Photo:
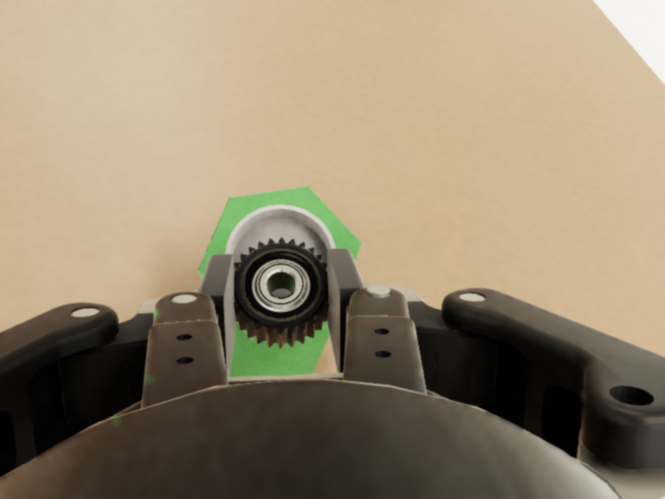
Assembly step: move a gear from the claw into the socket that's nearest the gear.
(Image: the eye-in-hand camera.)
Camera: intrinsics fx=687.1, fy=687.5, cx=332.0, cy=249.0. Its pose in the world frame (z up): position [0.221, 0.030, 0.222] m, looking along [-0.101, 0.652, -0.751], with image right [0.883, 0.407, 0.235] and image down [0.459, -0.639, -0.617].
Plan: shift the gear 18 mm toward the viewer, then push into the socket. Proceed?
No. That move goes the wrong way. Swing the gear's back end 6.5° toward the viewer, pivoting on its leading end. Move the gear 18 mm away from the viewer. Then push it straight in.
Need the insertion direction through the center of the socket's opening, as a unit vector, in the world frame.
[0.00, 0.35, -0.94]
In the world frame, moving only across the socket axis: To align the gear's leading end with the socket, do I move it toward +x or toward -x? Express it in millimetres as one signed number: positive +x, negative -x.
-9
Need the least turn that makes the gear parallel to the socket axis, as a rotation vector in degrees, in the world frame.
[5, 4, 1]
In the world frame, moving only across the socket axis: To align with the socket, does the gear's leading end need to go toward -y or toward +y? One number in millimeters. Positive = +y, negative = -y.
14
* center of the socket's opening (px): (281, 255)
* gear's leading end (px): (281, 301)
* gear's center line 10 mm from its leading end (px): (281, 286)
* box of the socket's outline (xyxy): [230, 208, 331, 304]
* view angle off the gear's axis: 23.2°
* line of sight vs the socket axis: 20.4°
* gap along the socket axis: 10 mm
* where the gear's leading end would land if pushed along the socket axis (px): (281, 310)
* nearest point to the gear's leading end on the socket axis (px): (281, 243)
